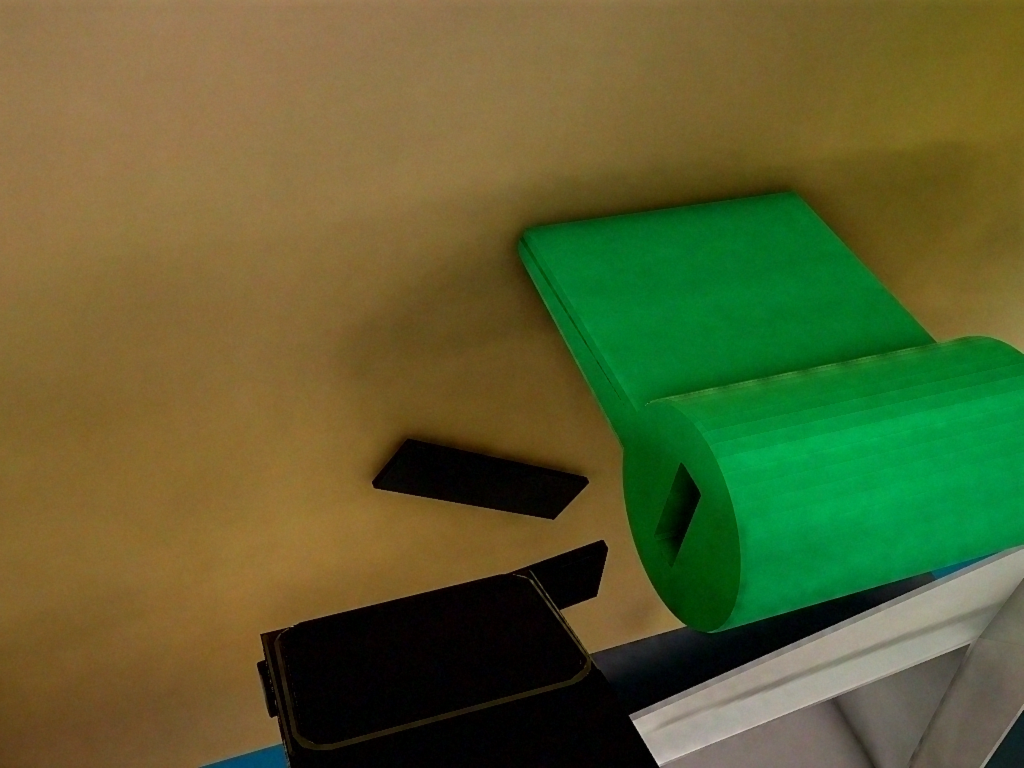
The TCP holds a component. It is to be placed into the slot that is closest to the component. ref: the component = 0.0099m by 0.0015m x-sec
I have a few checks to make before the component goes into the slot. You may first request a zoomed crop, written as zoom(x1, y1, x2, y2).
zoom(450, 380, 750, 680)
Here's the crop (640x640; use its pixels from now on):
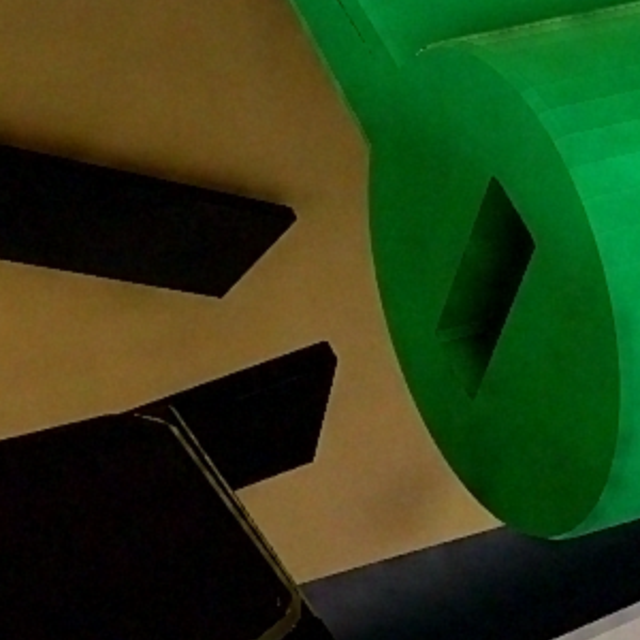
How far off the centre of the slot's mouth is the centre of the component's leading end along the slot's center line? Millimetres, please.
5.5 mm
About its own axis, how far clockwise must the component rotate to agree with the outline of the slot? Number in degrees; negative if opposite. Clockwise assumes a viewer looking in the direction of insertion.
-2
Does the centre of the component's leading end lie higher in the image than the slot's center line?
no
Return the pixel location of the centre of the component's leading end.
(320, 401)
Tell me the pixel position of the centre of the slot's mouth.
(482, 291)
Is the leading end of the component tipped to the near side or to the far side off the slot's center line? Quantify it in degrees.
near side, 3°
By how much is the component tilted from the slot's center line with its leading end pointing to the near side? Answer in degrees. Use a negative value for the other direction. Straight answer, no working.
+3
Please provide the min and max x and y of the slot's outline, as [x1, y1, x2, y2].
[433, 172, 536, 403]
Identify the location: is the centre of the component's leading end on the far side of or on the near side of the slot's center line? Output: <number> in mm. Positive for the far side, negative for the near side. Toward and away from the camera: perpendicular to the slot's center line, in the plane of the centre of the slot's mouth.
+10.3
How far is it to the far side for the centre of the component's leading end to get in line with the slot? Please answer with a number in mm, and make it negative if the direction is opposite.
-10.3
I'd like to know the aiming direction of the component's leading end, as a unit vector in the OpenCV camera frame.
[0.91, -0.27, 0.31]
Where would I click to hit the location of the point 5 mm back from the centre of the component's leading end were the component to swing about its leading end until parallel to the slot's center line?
(232, 424)
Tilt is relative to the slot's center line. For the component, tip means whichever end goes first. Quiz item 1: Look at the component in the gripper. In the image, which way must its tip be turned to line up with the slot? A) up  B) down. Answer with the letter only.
B
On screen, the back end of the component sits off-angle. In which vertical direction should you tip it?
Up
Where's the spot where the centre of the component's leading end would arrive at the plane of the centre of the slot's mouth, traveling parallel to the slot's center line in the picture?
(414, 378)
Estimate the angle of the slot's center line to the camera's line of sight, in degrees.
64°
